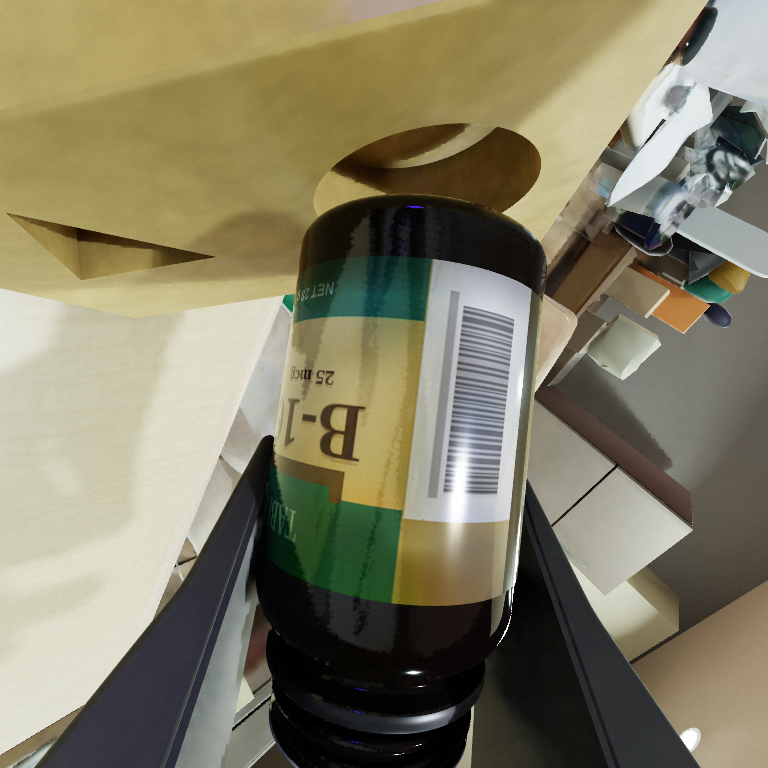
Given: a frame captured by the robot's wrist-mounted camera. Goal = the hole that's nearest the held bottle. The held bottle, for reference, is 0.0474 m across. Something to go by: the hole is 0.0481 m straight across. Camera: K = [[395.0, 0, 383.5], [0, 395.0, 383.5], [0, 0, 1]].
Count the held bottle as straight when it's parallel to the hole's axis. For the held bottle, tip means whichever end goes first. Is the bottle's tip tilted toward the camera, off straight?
No.

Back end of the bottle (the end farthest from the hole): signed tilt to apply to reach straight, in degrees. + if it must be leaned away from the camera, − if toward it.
5.3°

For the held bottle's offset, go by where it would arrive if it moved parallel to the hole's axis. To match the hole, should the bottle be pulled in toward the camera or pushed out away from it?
Pushed out

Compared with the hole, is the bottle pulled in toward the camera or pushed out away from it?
Pulled in

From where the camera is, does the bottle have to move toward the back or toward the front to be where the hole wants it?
back

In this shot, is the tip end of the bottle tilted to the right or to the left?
It's tilted to the right.

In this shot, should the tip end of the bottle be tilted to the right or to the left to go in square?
It should be tilted to the left.

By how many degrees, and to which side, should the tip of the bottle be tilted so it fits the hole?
12.9° to the left

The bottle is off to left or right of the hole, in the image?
Left

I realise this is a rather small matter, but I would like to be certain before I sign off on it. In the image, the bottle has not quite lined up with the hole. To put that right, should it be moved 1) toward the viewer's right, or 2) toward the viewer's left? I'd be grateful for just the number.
1

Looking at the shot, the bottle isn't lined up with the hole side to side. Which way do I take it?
Right
